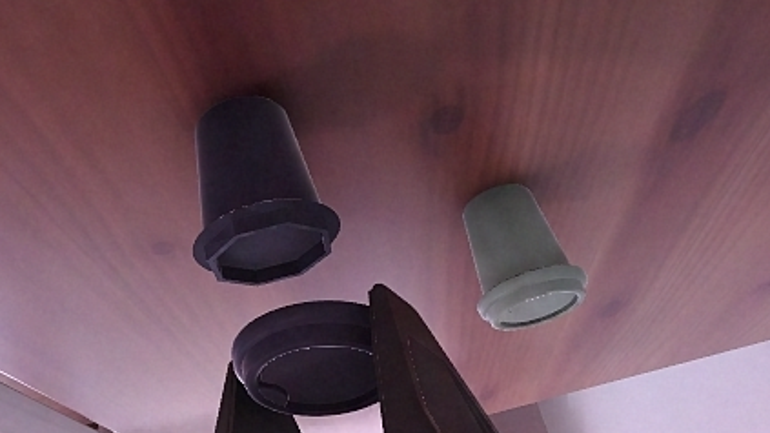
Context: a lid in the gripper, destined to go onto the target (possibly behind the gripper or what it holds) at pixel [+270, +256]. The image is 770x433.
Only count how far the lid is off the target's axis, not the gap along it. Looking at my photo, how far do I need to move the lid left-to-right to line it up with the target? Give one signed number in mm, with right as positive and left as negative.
-5.9 mm

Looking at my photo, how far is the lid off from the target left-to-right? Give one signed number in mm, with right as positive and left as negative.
+5.9 mm

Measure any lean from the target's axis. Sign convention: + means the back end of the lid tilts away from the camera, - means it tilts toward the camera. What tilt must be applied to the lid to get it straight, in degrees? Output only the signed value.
+12

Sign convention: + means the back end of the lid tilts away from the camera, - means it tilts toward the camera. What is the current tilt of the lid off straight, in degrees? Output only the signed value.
-12

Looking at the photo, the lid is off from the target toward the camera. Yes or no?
Yes

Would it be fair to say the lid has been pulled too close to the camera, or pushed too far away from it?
pulled

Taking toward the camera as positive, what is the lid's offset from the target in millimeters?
12.6 mm

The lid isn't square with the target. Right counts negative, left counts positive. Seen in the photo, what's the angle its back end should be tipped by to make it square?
-9°
